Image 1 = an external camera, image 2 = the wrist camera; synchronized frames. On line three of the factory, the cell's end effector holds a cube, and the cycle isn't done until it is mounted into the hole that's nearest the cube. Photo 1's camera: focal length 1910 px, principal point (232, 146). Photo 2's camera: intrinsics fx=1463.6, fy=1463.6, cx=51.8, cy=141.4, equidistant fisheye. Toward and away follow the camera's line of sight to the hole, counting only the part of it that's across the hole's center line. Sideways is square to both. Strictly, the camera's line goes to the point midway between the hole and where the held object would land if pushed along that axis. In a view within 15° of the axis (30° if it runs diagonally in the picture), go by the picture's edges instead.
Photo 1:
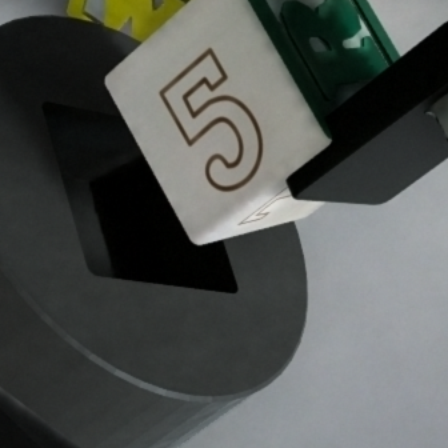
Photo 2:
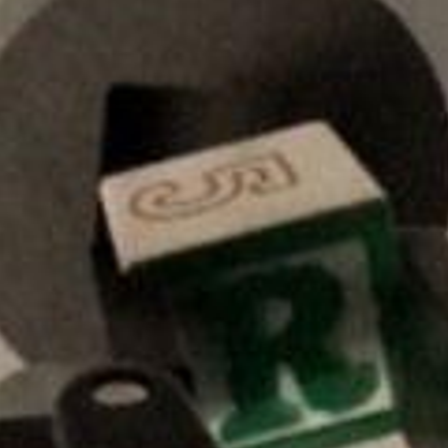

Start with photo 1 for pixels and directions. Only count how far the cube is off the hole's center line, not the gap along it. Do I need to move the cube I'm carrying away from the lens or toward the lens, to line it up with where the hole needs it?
I need to move it toward the lens.
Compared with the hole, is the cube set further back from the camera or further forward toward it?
Further back
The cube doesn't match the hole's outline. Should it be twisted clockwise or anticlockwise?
clockwise
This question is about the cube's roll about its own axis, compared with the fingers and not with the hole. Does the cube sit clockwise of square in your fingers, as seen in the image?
No
